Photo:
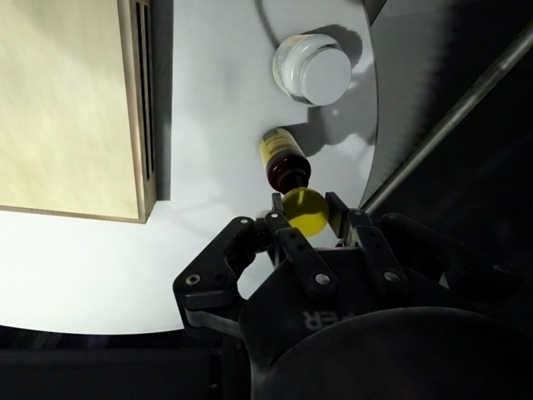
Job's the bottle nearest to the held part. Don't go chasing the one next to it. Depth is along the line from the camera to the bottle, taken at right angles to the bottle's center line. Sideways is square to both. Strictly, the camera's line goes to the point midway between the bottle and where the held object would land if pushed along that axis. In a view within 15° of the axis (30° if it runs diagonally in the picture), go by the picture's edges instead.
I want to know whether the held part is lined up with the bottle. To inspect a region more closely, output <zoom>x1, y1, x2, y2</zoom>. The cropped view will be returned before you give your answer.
<zoom>230, 140, 360, 270</zoom>
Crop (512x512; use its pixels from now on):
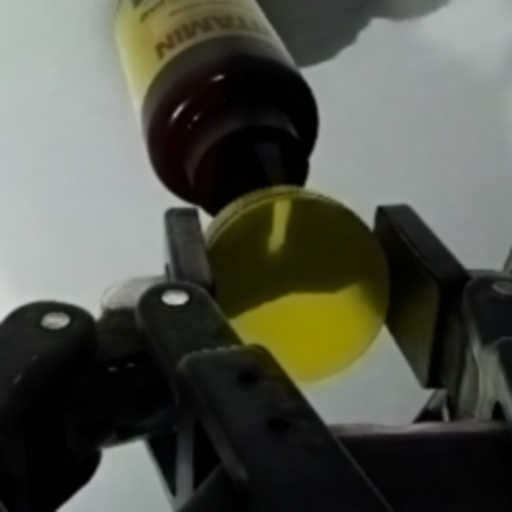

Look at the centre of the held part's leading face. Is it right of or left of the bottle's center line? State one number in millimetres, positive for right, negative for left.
-2.6

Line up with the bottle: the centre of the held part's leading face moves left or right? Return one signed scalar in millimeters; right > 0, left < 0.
2.6

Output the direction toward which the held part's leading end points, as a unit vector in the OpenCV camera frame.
[-0.02, -0.19, 0.98]

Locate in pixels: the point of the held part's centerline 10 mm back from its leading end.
[291, 288]

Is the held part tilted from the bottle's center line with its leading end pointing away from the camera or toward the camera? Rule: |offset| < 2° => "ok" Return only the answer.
Away

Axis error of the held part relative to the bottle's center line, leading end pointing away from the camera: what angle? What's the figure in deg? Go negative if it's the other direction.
28

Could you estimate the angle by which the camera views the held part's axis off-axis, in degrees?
17°

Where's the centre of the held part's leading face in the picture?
[282, 276]

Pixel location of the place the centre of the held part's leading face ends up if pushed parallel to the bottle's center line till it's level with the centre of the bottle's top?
[232, 158]

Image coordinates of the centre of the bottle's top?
[251, 177]

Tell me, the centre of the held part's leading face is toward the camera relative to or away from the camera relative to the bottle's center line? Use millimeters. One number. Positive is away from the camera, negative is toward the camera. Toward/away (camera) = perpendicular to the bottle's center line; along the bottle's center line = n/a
-8.0

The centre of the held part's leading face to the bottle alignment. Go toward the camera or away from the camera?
Away

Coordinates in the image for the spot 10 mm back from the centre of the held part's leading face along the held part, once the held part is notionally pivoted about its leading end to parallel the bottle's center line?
[295, 307]

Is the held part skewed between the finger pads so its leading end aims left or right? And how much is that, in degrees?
0°
